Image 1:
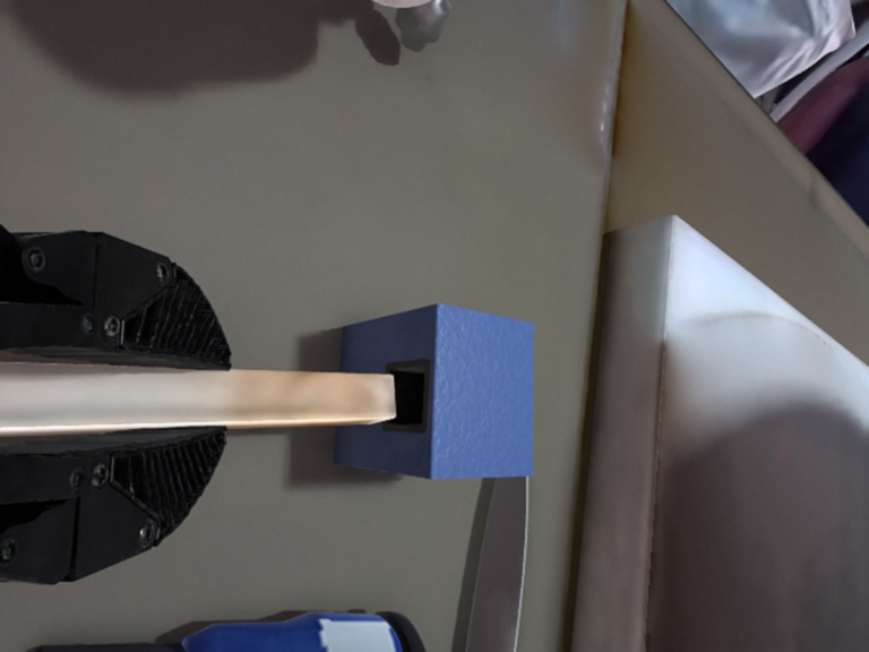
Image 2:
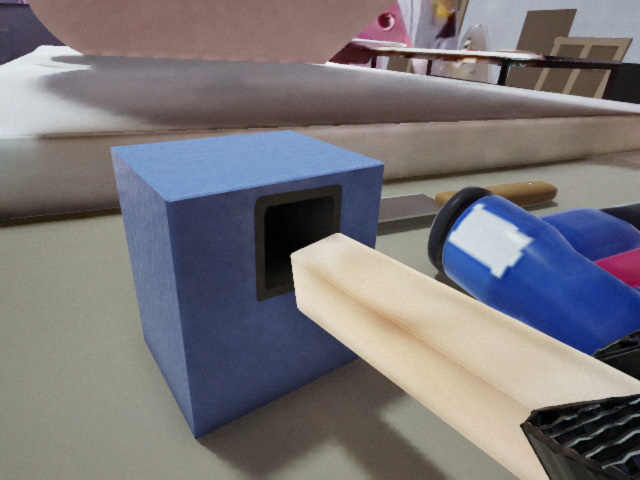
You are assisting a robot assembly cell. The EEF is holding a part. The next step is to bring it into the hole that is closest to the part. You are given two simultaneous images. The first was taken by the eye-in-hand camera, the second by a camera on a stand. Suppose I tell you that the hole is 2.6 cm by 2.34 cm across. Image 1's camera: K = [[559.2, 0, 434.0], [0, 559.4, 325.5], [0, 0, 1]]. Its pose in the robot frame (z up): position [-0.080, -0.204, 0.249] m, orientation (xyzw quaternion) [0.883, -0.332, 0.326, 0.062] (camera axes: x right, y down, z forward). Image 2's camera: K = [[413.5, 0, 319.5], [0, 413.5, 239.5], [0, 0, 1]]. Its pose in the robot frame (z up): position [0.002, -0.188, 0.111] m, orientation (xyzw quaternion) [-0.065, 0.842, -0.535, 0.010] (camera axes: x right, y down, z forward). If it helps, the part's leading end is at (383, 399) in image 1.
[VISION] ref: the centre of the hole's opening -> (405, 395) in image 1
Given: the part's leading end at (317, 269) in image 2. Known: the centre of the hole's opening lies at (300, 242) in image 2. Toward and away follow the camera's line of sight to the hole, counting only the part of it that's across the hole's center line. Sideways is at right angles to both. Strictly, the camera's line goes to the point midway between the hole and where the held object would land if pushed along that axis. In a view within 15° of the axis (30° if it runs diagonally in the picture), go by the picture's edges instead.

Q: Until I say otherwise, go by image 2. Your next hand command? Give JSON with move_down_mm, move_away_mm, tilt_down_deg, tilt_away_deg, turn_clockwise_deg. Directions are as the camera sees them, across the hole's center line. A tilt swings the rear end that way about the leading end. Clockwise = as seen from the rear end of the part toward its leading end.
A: {"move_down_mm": -3.6, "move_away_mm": -5.7, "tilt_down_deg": 2, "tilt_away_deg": -3, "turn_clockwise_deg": 9}
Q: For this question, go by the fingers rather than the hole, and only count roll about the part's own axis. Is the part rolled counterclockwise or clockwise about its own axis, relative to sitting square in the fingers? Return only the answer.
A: Counterclockwise
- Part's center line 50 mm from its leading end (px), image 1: (265, 399)
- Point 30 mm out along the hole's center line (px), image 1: (340, 390)
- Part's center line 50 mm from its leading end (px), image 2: (469, 370)
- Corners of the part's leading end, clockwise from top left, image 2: (288, 252), (338, 228), (341, 283), (296, 309)
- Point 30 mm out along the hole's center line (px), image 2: (369, 289)
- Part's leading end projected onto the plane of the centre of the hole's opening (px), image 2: (304, 260)
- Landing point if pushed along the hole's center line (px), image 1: (395, 400)
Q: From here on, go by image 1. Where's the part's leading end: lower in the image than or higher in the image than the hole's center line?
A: Lower
